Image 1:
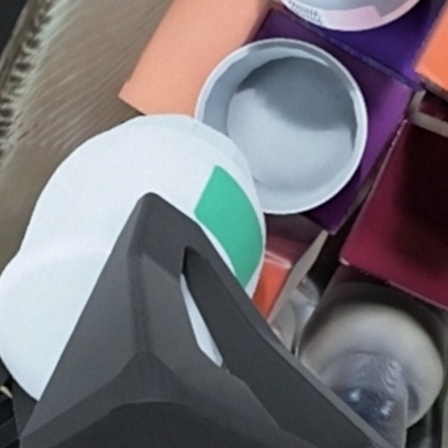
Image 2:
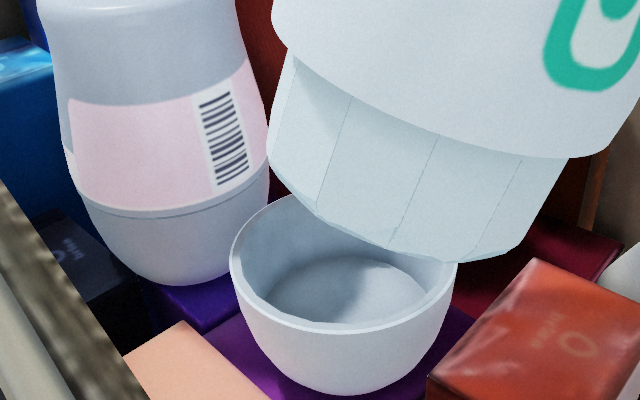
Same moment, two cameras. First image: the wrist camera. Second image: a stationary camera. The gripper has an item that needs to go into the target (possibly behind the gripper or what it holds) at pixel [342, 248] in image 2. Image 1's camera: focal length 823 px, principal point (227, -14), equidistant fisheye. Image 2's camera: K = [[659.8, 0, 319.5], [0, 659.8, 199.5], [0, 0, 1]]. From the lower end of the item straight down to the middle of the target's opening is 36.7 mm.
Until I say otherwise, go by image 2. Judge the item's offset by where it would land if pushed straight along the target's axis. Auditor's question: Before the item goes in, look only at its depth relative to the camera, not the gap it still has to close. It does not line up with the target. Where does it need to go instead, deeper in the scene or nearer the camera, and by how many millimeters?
Deeper in the scene, 24.9 mm
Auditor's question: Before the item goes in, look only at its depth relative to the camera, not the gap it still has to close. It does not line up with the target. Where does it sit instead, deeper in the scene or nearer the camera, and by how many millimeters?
Nearer the camera, 24.9 mm
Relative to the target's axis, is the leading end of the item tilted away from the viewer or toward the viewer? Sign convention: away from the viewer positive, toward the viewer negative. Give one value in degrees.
-3.1
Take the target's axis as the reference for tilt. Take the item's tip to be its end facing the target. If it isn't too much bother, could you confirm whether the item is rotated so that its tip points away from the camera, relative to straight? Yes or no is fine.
No
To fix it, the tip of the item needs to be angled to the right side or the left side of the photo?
It needs to be angled to the right side.
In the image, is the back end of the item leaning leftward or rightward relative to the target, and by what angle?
Rightward, 19.0°
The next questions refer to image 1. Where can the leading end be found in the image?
(170, 192)
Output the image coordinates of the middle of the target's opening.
(278, 126)
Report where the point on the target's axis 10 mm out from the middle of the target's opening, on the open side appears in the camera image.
(271, 128)
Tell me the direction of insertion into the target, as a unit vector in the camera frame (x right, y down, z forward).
[0.27, 0.12, 0.96]
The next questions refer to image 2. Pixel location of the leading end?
(395, 175)
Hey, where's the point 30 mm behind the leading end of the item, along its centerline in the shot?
(464, 7)
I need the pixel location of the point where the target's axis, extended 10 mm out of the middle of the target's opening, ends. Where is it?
(341, 214)
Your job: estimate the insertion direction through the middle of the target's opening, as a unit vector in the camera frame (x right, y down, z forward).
[0.05, 0.81, 0.58]
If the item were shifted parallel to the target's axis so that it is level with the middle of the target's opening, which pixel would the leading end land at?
(393, 326)
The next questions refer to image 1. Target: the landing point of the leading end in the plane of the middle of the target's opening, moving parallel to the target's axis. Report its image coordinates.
(210, 178)
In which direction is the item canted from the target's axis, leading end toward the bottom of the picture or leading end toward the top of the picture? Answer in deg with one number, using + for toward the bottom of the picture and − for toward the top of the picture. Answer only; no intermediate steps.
-17.6
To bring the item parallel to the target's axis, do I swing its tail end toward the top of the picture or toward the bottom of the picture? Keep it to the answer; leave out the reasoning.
Up
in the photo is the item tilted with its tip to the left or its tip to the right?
left
